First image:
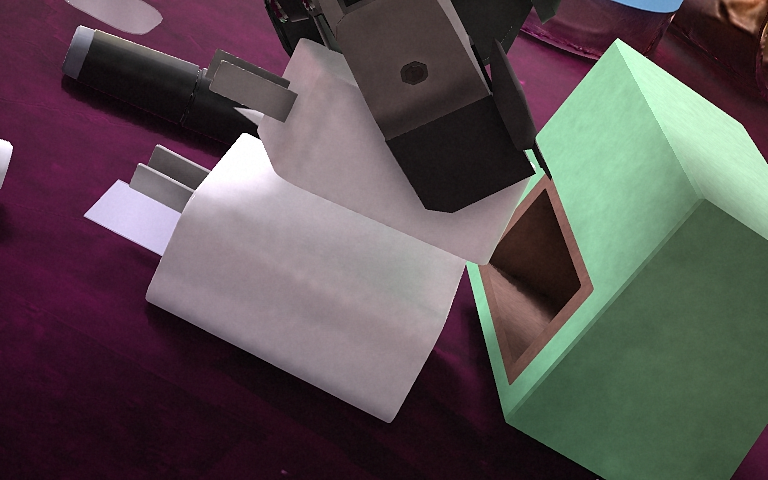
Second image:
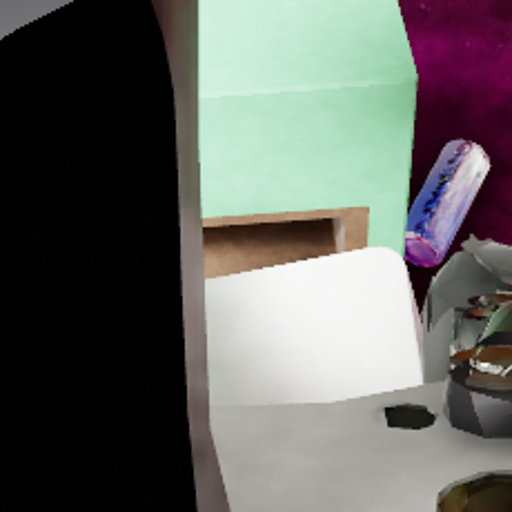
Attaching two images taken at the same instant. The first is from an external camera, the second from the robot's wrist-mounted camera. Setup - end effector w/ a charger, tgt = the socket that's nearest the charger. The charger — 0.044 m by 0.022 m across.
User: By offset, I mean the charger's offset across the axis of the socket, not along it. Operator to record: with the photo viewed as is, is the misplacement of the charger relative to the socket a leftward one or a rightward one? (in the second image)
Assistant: Rightward

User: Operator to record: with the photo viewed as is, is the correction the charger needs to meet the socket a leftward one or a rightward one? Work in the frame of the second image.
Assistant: Leftward

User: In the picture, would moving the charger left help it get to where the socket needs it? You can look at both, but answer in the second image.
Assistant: Yes

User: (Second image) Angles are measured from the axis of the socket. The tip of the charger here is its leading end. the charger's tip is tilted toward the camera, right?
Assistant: yes

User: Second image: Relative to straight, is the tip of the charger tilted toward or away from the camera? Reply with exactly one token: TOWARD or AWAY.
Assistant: TOWARD

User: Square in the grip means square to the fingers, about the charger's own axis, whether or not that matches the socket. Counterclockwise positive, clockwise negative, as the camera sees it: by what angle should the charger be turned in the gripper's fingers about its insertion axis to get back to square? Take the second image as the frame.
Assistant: -11°

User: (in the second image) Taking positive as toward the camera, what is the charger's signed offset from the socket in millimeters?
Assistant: +14.1 mm

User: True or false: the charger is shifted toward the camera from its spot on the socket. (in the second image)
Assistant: True

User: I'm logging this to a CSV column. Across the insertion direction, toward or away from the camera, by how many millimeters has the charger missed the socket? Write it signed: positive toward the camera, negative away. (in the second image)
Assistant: 14.1

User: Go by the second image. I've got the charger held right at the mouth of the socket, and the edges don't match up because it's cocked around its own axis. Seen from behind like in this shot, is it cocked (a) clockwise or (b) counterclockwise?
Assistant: b

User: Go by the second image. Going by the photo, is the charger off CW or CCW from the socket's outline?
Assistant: It's off 13° CCW.
